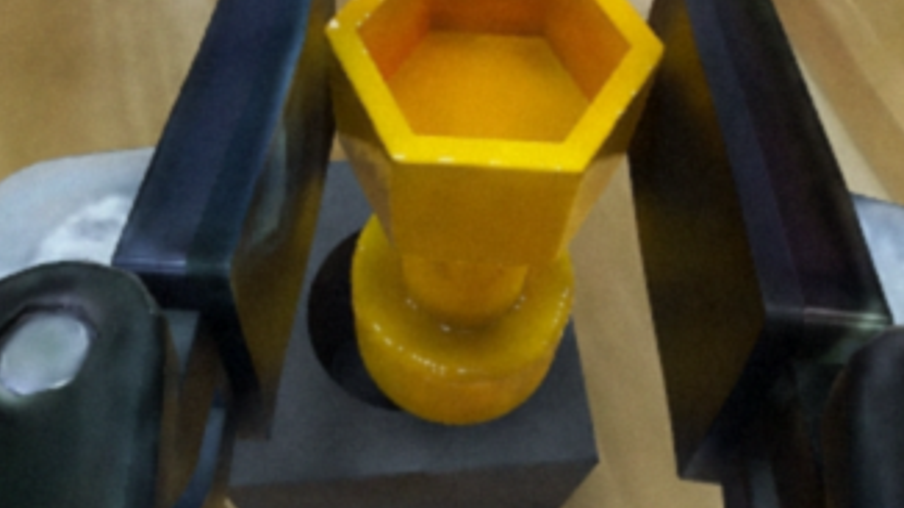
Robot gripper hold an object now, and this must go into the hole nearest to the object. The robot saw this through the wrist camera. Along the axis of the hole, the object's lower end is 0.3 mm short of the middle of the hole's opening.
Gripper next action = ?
Shift the object 7.2 mm left and 2.1 mm away from the camera. Then push it straight in.
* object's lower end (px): (455, 325)
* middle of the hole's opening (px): (407, 308)
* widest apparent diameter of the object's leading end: 199 px
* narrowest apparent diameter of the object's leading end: 188 px
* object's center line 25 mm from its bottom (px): (465, 252)
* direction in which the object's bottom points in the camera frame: [0.01, 0.55, 0.84]
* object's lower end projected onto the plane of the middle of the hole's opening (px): (455, 326)
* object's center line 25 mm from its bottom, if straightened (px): (465, 253)
